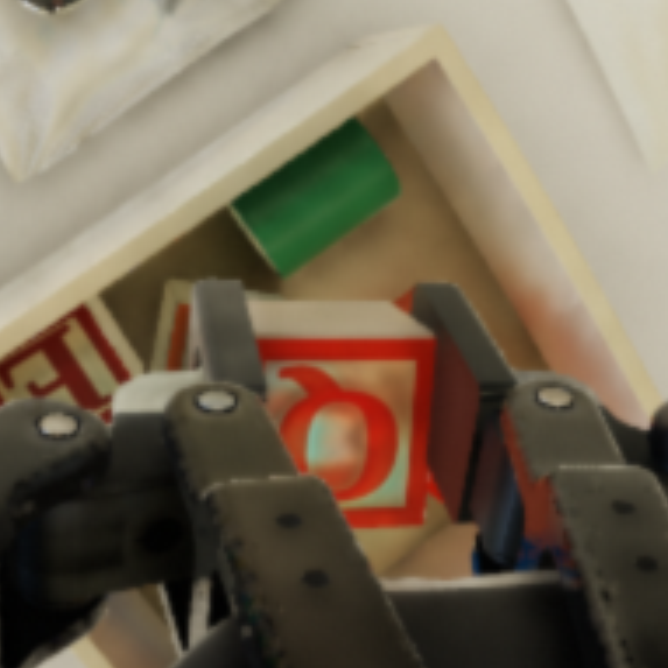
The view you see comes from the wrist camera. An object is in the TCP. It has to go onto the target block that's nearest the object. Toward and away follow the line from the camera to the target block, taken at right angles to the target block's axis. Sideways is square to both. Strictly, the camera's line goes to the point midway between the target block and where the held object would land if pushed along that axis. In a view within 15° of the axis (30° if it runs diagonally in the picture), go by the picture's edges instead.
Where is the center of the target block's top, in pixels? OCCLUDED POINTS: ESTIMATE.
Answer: (230, 375)

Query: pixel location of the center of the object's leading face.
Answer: (302, 385)

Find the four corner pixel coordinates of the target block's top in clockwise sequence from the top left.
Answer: (175, 299), (308, 319), (283, 447), (152, 429)

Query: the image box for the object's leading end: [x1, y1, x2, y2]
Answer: [212, 298, 391, 470]

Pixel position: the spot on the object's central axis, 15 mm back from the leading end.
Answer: (318, 409)

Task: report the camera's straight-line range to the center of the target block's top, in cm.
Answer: 24.5 cm

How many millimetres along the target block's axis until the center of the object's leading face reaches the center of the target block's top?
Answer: Can't tell exactly at this size: probably 36 to 61 mm. A closer look would settle it.

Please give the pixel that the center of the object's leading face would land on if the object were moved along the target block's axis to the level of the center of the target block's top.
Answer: (254, 321)

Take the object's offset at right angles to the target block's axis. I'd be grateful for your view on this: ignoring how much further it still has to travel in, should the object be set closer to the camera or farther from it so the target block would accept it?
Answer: farther

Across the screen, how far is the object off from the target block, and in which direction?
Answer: 11 mm to the right

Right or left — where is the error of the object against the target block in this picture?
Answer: Right

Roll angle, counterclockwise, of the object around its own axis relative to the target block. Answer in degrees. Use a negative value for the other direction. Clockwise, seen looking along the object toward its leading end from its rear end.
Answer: 8

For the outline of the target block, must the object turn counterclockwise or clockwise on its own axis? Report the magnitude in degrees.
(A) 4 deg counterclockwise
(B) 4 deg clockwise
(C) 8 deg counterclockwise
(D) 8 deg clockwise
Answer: D

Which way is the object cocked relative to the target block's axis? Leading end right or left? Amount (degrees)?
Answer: Right, 1 deg

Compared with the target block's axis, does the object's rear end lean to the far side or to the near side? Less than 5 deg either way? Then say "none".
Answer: none

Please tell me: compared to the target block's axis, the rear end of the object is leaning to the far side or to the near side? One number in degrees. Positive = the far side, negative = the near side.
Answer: -1

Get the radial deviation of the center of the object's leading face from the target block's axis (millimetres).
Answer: 13 mm
